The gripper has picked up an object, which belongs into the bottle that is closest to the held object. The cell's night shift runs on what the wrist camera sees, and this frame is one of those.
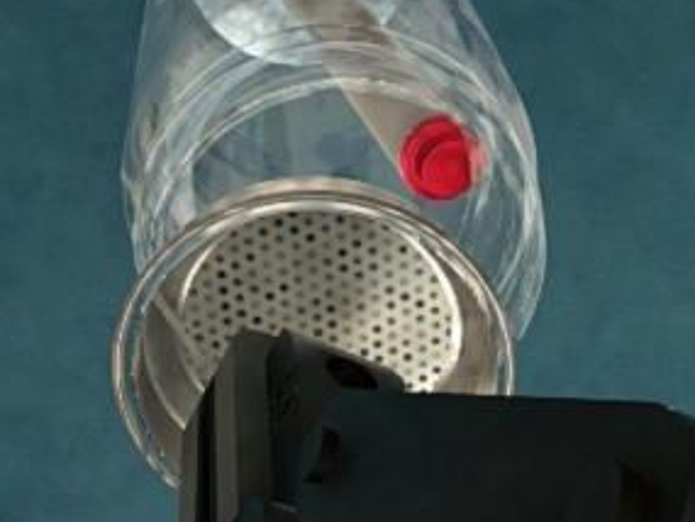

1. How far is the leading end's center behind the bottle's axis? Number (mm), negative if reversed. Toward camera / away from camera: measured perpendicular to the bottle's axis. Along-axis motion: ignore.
0.5

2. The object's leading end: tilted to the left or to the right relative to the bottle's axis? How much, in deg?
3° right

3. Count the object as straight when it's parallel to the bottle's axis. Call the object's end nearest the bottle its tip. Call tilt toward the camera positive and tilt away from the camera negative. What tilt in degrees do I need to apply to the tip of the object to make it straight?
+2°

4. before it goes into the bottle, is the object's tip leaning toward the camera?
no

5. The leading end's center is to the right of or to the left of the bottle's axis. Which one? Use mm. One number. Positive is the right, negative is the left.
-5.2

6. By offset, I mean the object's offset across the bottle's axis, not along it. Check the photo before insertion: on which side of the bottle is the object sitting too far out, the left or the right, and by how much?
The left, 5.2 mm
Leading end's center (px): (318, 331)
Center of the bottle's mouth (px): (347, 270)
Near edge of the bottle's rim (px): (324, 92)
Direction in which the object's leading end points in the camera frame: [-0.10, -0.52, 0.85]
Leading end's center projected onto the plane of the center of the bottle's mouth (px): (312, 278)
